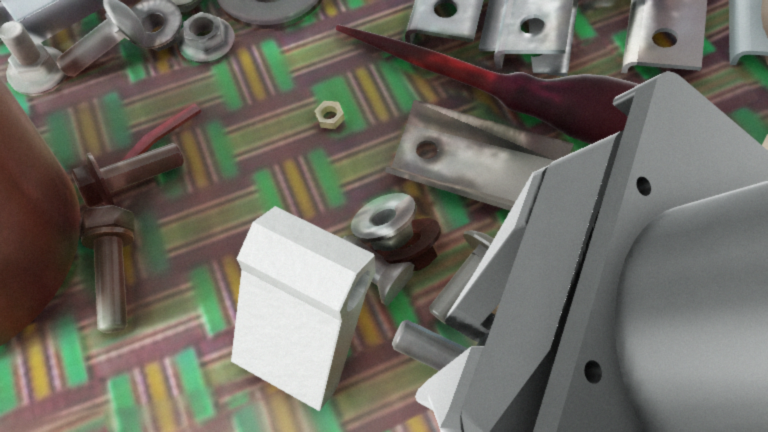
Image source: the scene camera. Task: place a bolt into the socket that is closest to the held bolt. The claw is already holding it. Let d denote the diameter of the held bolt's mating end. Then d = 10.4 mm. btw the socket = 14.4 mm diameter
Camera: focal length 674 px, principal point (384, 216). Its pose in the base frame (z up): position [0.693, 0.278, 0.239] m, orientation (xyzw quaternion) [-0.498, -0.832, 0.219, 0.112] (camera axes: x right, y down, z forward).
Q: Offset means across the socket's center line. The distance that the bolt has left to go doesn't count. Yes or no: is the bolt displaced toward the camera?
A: No

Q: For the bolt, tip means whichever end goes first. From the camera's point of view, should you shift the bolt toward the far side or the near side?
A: The near side

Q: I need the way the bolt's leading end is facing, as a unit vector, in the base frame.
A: [0.10, -0.97, 0.23]

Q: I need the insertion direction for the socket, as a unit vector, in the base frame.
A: [0.00, -1.00, 0.00]

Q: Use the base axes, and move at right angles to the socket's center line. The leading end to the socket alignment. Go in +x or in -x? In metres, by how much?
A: 0.0044 m -x

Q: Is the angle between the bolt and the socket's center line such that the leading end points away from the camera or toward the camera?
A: Toward

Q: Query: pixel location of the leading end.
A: (397, 332)

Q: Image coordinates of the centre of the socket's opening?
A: (358, 290)

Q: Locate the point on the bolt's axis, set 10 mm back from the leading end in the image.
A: (425, 346)

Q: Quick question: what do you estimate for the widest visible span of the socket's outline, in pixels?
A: 45

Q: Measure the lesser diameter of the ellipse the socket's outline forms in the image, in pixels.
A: 11

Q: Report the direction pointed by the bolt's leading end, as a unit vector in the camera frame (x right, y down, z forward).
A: [-0.90, -0.43, 0.00]

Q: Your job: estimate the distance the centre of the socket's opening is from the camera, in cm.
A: 21.5 cm

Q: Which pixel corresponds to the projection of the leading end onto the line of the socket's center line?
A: (403, 313)

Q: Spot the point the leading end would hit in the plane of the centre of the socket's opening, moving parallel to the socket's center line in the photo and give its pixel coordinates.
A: (353, 310)

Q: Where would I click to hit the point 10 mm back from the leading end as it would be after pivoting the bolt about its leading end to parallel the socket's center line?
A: (425, 347)

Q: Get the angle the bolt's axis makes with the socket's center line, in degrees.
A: 15
